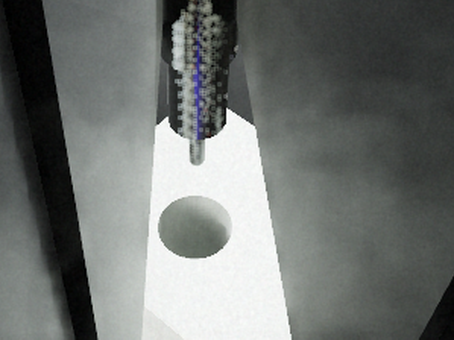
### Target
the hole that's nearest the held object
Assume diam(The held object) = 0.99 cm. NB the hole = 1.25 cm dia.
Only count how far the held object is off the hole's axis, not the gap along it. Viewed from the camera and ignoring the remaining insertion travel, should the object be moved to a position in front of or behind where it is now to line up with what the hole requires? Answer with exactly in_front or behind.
behind

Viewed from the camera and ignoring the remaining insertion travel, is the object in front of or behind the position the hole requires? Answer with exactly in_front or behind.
in_front

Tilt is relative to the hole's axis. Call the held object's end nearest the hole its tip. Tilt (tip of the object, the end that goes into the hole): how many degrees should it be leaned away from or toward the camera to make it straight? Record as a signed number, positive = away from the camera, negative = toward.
4°

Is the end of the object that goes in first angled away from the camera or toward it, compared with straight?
toward

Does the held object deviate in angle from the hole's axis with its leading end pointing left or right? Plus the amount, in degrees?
0°

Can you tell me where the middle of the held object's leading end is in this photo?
[196, 163]

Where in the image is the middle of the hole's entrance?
[195, 226]

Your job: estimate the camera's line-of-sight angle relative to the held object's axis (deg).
41°

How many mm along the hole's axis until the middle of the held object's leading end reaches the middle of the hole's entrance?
24 mm

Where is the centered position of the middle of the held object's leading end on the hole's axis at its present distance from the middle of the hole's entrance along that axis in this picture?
[197, 134]

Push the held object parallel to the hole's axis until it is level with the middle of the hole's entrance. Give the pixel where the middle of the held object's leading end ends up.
[193, 254]
